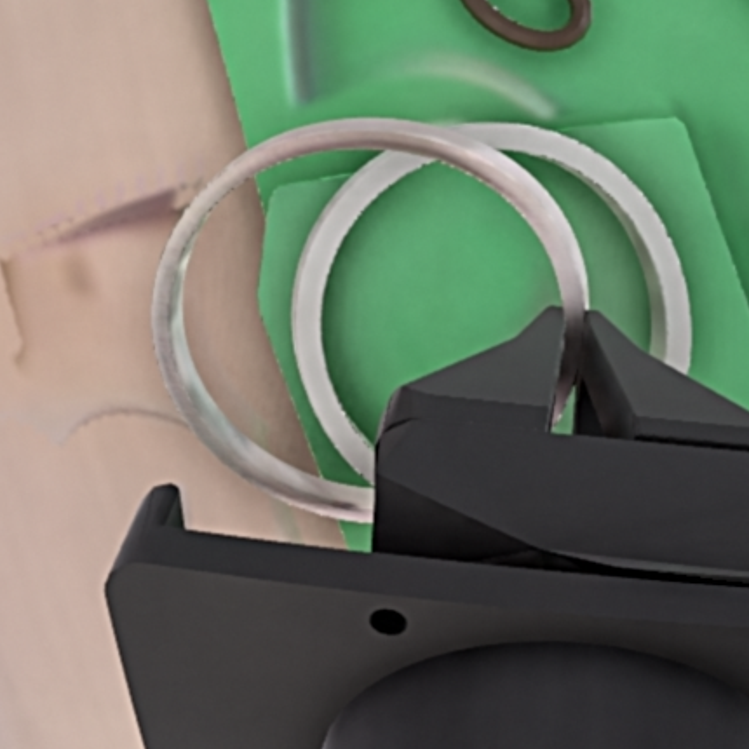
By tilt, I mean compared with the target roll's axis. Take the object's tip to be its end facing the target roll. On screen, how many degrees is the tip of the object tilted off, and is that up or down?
17.9°, up
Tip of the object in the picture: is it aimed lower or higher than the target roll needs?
higher
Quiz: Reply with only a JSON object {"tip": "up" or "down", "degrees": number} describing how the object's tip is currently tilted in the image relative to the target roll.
{"tip": "up", "degrees": 17.9}
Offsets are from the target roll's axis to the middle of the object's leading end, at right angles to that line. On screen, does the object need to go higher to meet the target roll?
No
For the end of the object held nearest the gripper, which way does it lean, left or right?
left
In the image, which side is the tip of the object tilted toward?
Right
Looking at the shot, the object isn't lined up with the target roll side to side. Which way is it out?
Left
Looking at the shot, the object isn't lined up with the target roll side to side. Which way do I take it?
Right
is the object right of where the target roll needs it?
no
